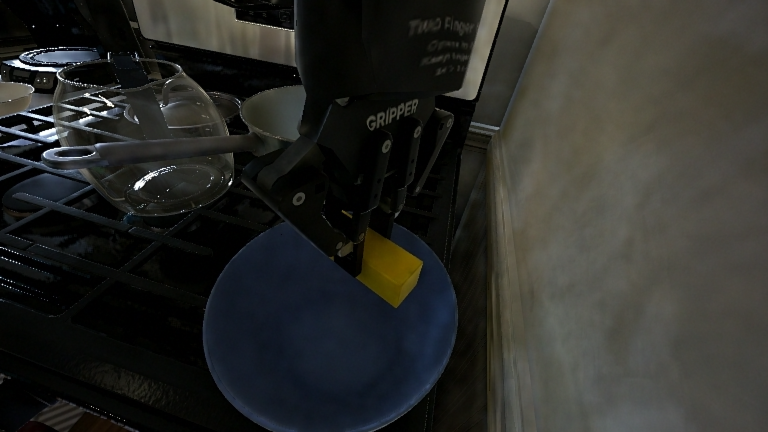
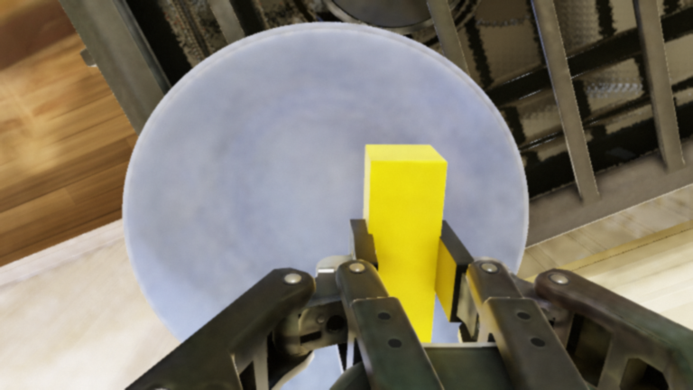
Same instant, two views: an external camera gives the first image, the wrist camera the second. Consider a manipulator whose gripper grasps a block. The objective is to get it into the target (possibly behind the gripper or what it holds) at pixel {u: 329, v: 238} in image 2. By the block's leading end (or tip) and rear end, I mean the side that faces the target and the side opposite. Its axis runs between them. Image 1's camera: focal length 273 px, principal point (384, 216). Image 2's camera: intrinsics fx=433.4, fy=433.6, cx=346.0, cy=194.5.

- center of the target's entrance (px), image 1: (339, 288)
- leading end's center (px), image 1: (364, 265)
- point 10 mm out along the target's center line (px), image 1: (339, 279)
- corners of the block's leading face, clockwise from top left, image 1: (315, 247), (338, 231), (416, 284), (396, 308)
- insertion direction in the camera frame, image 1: [-0.11, 0.75, 0.65]
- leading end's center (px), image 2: (393, 238)
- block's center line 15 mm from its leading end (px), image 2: (398, 254)
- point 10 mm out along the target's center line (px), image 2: (330, 248)
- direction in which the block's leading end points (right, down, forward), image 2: [-0.03, -0.32, 0.95]
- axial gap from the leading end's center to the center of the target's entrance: 0.8 mm
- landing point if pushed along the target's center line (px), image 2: (392, 237)
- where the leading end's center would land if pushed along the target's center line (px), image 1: (364, 266)
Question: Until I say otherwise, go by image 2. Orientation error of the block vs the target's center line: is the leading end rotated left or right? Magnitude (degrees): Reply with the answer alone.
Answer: 1° right
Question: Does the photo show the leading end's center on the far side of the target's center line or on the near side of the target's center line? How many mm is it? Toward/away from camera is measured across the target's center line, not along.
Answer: 5.3 mm to the far side
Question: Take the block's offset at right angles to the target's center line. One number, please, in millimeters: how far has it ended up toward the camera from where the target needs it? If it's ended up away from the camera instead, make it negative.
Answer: -5.3 mm
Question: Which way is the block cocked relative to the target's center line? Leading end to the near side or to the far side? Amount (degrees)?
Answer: 0°
